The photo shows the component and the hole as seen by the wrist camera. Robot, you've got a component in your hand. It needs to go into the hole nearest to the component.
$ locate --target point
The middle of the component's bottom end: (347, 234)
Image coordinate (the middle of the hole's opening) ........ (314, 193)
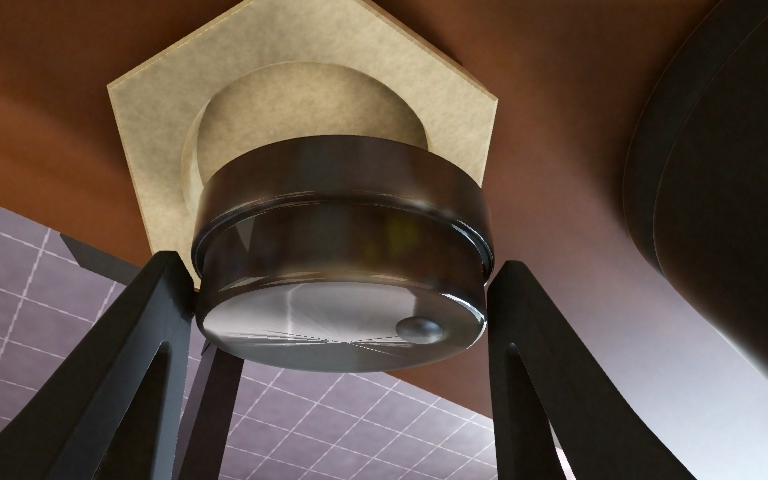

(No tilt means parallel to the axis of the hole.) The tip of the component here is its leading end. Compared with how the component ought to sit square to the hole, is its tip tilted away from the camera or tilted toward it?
Toward it
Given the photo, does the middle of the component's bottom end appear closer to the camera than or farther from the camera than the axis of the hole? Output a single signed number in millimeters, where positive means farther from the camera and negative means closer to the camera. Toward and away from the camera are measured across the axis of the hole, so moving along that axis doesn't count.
0
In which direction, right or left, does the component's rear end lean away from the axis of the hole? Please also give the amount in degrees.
Left, 1.6°
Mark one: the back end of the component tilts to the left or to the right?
left
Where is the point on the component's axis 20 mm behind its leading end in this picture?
(345, 321)
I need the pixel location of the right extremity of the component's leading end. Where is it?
(483, 241)
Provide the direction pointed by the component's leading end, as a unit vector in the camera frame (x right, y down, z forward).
[-0.02, -0.86, 0.51]
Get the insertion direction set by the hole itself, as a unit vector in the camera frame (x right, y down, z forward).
[-0.09, -0.54, 0.84]
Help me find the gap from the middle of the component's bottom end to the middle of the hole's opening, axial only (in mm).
19 mm
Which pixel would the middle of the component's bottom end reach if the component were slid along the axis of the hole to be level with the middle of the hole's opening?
(345, 196)
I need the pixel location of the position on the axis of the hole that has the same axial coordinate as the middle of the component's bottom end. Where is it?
(310, 232)
